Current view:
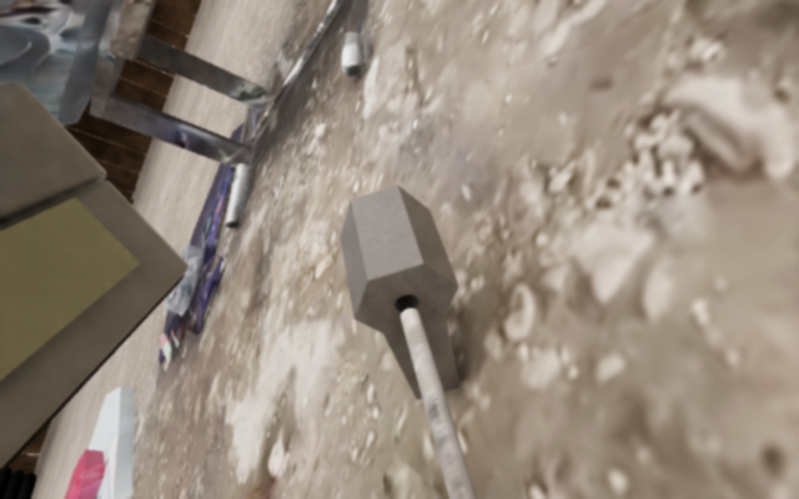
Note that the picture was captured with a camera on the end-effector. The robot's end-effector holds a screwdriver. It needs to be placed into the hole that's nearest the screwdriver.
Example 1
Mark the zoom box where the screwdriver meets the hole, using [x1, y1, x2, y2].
[350, 250, 480, 380]
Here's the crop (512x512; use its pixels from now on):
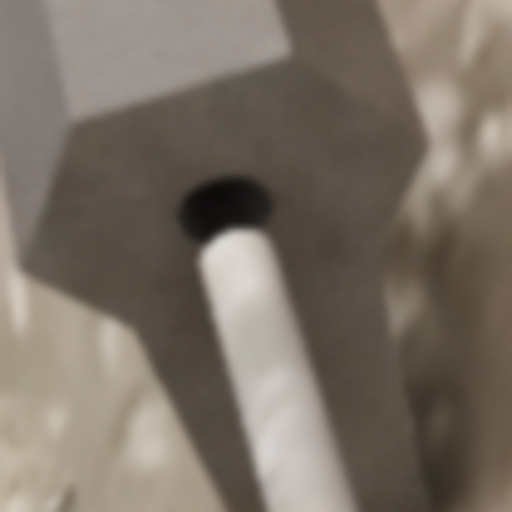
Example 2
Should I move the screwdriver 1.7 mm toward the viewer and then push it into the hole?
Not yet. That move goes the wrong way. Swing the screwdriver's back end 6° away from the viewer, pivoting on its leading end. Move the screwdriver 1.7 mm away from the viewer. Then guide it straight in.
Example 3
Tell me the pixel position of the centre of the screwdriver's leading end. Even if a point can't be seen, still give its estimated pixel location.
(237, 258)
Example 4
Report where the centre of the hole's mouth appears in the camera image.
(225, 211)
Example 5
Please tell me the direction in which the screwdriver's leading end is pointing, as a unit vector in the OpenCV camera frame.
[-0.18, -0.57, 0.80]
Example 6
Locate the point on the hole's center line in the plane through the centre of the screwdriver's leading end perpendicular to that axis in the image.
(241, 267)
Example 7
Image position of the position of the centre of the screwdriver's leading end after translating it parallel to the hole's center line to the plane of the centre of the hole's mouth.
(222, 201)
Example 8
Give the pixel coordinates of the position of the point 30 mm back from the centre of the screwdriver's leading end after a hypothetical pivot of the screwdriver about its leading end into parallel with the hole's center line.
(300, 483)
